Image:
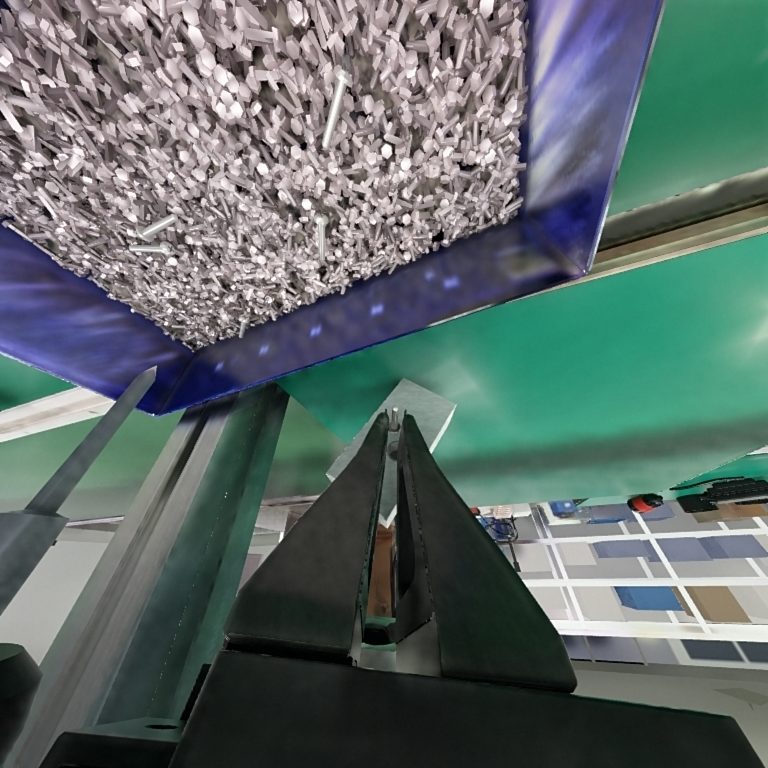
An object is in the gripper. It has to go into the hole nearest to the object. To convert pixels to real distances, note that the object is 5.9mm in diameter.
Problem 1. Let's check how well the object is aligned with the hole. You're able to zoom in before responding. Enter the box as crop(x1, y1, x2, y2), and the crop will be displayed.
crop(350, 400, 450, 500)
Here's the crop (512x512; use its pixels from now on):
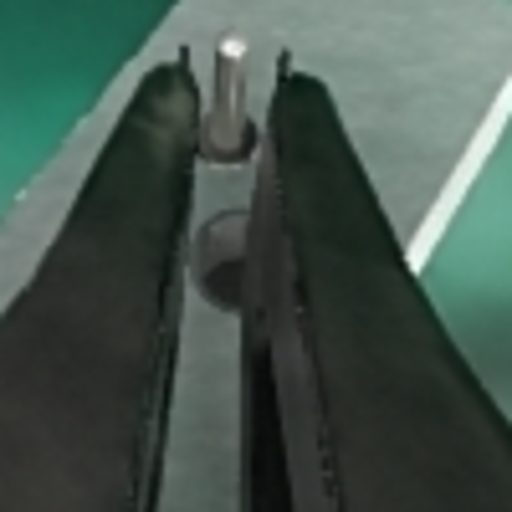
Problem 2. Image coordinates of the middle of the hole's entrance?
(244, 260)
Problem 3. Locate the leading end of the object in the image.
(225, 147)
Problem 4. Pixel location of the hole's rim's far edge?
(245, 214)
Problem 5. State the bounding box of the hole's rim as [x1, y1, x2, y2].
[196, 215, 291, 306]
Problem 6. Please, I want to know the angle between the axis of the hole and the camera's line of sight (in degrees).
22
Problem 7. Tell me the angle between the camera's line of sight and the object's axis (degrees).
27
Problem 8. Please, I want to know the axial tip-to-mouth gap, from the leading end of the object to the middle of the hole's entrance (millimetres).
22
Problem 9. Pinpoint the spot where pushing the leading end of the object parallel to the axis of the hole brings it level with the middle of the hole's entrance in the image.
(223, 241)
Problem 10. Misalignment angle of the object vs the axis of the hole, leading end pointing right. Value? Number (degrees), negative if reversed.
-1
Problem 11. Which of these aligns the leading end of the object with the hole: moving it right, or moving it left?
right
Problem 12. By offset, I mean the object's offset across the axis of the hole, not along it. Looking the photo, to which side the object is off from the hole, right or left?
Left
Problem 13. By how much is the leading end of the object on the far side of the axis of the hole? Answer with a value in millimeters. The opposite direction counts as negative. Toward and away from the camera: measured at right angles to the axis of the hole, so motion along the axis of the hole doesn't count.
+2
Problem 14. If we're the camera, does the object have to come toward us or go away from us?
toward us
